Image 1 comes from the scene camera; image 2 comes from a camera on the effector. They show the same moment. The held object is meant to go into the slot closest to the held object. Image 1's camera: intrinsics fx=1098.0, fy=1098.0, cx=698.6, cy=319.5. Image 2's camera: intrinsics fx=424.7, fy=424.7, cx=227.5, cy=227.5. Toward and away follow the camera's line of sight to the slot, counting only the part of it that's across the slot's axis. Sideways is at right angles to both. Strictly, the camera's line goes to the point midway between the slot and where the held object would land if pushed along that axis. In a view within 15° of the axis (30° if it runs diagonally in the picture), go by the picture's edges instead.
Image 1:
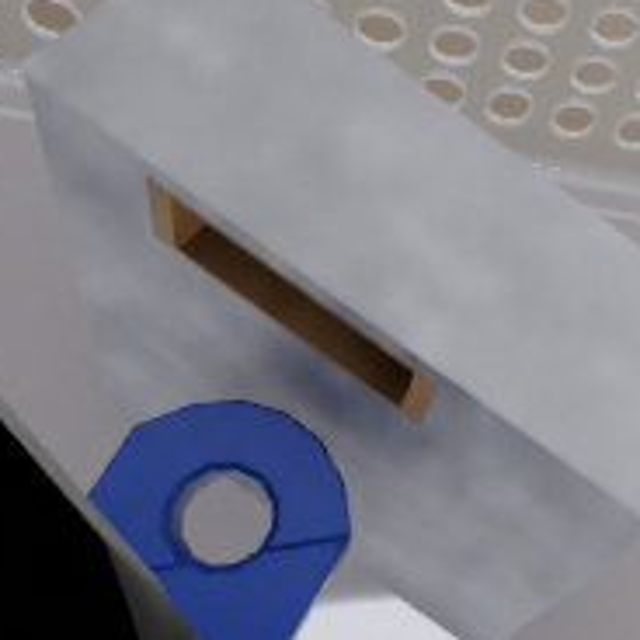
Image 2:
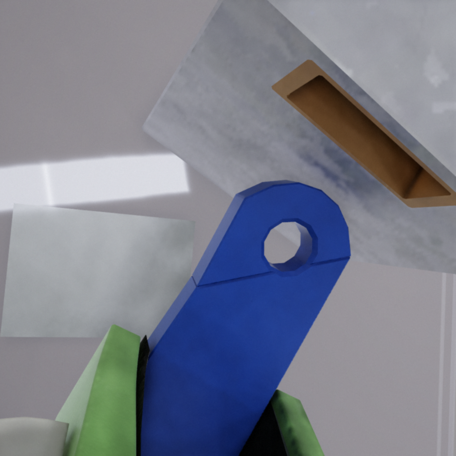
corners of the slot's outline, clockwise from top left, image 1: (170, 196), (415, 372), (400, 408), (174, 246)
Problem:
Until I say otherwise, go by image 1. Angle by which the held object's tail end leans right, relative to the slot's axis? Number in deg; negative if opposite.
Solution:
+8
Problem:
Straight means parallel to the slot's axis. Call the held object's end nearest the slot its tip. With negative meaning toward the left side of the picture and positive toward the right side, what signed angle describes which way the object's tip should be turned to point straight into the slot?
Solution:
+8°
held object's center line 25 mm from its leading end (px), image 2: (247, 301)
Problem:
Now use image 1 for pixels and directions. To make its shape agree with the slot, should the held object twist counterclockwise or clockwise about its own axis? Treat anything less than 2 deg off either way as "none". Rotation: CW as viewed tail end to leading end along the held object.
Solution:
none
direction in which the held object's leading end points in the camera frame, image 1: [0.46, -0.82, 0.34]
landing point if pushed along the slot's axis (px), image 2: (324, 175)
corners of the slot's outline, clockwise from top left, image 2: (285, 96), (320, 74), (452, 195), (403, 199)
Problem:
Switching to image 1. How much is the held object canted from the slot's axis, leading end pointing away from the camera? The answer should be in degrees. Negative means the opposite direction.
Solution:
-11
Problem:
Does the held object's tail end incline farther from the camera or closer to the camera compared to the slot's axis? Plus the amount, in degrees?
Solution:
11 deg farther
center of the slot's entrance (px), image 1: (291, 307)
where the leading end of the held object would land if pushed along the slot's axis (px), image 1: (314, 396)
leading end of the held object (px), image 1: (293, 420)
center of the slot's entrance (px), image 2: (367, 144)
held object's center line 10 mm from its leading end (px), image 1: (237, 502)
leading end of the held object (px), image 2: (315, 189)
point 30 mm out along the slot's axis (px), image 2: (263, 318)
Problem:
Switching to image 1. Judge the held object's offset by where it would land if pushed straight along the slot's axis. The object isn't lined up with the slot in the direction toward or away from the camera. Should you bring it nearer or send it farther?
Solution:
Nearer
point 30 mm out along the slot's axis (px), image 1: (39, 568)
